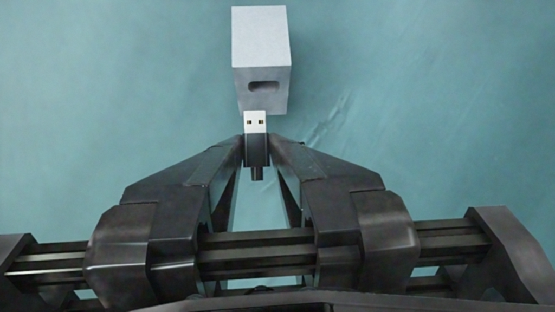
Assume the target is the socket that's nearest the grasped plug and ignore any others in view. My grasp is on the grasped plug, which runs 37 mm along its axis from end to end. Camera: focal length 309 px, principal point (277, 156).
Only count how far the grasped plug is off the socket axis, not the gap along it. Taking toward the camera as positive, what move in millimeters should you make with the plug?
2.9 mm

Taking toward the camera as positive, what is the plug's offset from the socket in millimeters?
-2.9 mm

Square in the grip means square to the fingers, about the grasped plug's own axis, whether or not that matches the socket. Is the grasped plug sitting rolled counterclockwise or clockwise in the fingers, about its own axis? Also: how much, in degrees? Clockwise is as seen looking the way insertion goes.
1 degree clockwise

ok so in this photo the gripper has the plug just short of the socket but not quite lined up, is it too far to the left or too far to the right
too far to the left

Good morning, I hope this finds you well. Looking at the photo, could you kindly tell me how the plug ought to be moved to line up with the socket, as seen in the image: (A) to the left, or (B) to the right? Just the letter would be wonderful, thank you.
B

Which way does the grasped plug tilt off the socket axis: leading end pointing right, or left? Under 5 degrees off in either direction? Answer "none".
none

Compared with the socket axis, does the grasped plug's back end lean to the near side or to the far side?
Far side

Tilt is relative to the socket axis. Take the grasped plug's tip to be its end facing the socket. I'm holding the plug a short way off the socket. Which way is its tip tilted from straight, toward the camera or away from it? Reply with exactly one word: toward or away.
toward

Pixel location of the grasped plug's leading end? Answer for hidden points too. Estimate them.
(254, 111)

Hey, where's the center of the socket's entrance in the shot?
(263, 86)

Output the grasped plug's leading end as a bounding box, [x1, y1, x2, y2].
[243, 110, 266, 112]

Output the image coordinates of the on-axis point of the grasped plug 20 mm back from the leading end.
(256, 148)

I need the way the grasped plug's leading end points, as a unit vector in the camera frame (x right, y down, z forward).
[-0.04, -1.00, 0.07]

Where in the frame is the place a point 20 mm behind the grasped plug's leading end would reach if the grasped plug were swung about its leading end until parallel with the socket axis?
(255, 145)

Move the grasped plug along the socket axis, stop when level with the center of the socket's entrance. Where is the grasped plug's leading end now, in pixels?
(253, 90)

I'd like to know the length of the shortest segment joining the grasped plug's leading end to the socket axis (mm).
6.2
